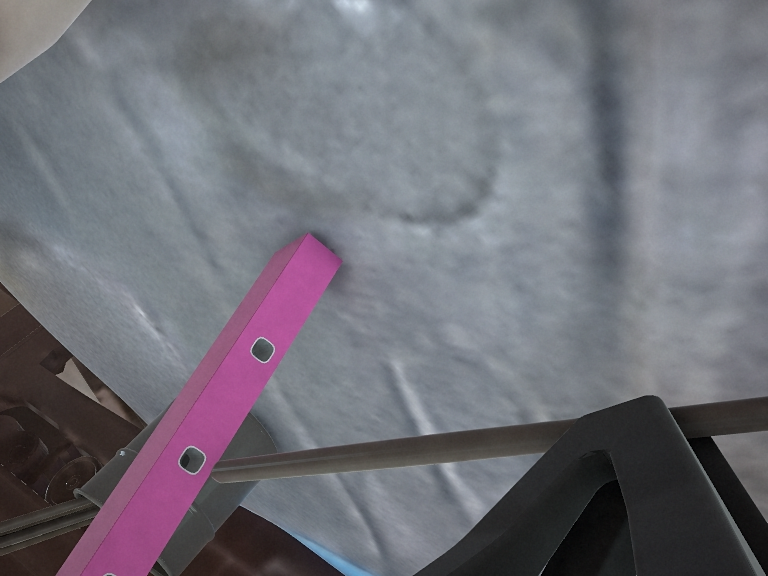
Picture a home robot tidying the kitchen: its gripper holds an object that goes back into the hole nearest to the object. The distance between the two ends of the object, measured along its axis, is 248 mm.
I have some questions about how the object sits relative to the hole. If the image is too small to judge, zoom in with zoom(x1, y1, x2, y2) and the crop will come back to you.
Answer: zoom(130, 370, 290, 530)
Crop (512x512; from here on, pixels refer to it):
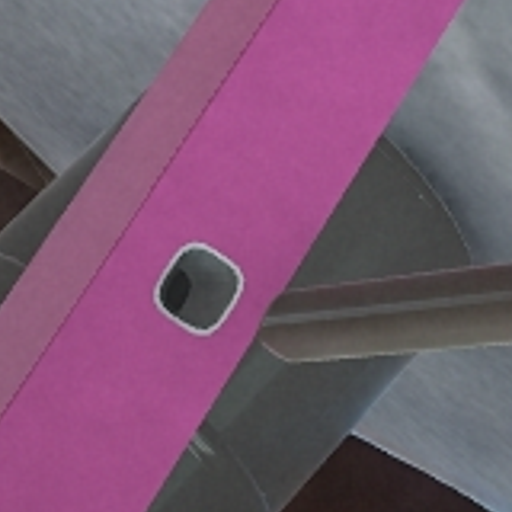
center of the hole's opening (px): (199, 288)
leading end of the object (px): (285, 326)
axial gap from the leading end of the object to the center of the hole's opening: 33.6 mm
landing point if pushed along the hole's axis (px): (176, 329)
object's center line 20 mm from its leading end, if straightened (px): (364, 324)
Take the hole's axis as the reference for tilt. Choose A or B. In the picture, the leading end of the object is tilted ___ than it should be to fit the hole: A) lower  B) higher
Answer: A
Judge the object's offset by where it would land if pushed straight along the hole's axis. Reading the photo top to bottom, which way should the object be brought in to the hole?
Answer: Toward the top
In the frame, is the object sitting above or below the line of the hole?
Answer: Below
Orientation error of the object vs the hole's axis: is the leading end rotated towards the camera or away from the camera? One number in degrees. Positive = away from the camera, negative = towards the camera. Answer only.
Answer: -8
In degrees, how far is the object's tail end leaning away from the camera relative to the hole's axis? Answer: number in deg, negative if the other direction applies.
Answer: 8
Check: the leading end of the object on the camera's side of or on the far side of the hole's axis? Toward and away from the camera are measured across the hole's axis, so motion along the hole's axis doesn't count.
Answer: camera's side
